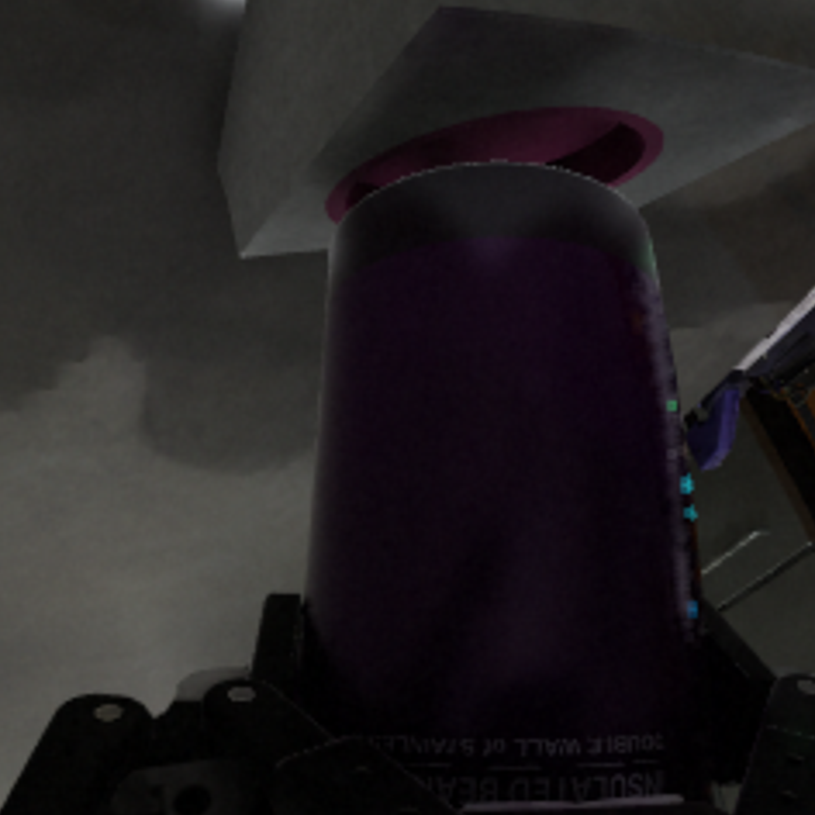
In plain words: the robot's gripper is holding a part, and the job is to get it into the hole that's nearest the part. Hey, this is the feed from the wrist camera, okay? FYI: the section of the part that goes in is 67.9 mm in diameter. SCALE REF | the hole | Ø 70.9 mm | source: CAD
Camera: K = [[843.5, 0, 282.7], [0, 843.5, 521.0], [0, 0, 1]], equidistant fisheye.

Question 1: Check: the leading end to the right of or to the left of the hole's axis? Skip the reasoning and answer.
left

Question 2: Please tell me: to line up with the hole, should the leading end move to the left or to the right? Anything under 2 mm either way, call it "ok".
right

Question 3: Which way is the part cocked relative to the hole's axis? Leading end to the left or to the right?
right

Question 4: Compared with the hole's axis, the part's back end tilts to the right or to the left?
left

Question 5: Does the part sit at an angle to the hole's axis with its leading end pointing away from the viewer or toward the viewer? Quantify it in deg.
16° away

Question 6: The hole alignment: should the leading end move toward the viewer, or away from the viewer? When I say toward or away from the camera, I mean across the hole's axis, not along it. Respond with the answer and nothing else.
away
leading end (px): (490, 247)
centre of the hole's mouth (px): (496, 180)
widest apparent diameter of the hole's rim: 306 px
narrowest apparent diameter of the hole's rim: 95 px
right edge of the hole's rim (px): (644, 151)
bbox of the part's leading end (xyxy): [332, 156, 647, 313]
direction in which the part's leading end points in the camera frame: [0.04, -0.98, 0.19]
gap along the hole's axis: 0.0189 m
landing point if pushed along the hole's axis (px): (469, 165)
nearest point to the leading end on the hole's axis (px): (515, 257)
